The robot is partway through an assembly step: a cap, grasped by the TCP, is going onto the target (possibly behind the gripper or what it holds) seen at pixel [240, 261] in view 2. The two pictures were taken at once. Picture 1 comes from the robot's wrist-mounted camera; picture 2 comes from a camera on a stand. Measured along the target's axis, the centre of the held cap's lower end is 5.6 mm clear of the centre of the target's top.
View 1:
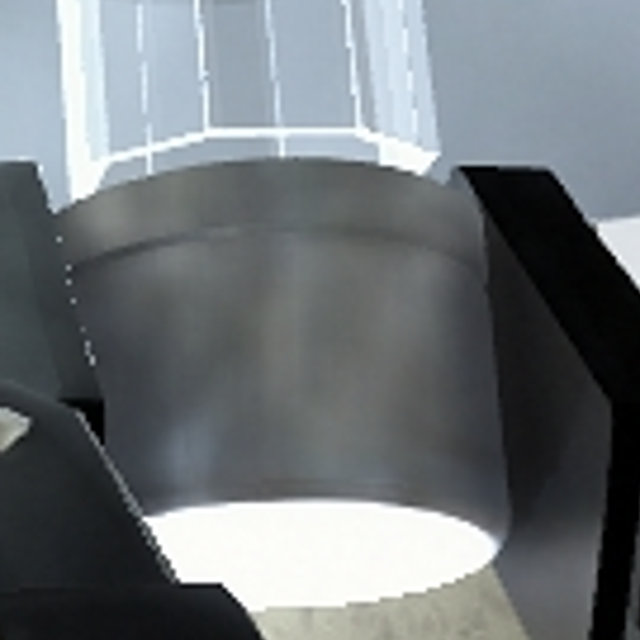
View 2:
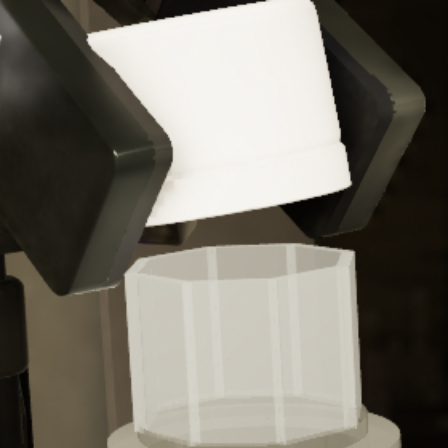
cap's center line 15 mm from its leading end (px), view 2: (188,78)
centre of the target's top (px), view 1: (249,178)
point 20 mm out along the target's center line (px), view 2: (230,82)

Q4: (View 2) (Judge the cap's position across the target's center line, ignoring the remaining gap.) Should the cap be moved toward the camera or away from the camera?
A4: toward the camera

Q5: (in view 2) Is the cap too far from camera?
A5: Yes
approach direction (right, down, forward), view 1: [-0.03, -0.94, 0.35]
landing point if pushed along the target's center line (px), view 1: (243,167)

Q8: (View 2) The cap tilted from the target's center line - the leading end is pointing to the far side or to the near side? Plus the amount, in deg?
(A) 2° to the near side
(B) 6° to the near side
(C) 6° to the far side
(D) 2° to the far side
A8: B

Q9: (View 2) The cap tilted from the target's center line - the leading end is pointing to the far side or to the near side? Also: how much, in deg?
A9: 6° to the near side

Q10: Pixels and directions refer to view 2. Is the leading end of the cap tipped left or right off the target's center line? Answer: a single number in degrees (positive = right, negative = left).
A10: +7

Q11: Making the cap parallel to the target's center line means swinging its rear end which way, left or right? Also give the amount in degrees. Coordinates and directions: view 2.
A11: 7° right
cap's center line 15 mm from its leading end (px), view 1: (268,458)
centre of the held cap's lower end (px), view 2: (211,210)
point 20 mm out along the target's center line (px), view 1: (274,463)
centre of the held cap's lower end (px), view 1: (250,246)

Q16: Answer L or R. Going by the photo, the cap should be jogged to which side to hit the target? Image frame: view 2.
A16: R

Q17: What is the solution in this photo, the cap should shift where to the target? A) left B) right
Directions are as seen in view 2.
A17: B
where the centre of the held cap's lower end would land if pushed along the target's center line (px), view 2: (214,260)

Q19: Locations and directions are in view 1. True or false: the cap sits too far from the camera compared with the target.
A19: False

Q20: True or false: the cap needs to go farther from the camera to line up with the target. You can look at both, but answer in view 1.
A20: True
